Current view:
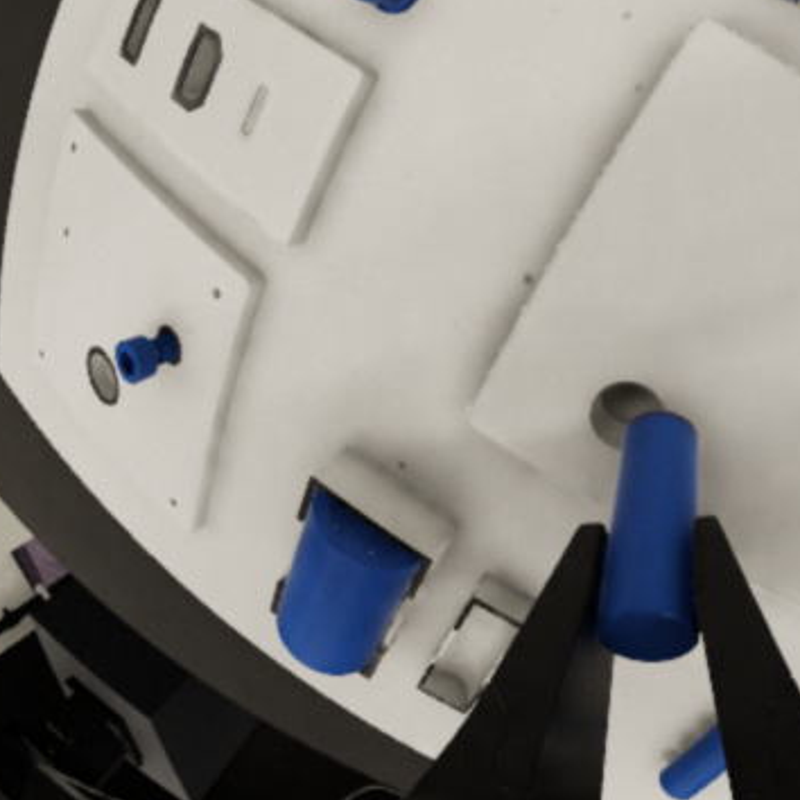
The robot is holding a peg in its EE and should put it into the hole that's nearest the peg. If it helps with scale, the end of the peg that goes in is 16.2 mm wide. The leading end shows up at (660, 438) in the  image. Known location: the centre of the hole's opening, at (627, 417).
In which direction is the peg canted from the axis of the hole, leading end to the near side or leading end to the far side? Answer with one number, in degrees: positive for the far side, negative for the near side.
-14.0

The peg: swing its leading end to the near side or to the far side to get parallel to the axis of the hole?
Far side

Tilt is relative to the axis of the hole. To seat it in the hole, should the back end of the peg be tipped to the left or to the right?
left

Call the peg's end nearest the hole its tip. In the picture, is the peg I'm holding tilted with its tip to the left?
Yes
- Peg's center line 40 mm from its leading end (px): (650, 589)
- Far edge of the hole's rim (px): (619, 450)
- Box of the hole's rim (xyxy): [590, 382, 665, 451]
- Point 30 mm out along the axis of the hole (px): (605, 483)
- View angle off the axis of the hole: 24.6 deg
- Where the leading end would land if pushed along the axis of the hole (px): (662, 429)
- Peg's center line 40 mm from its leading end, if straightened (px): (640, 545)
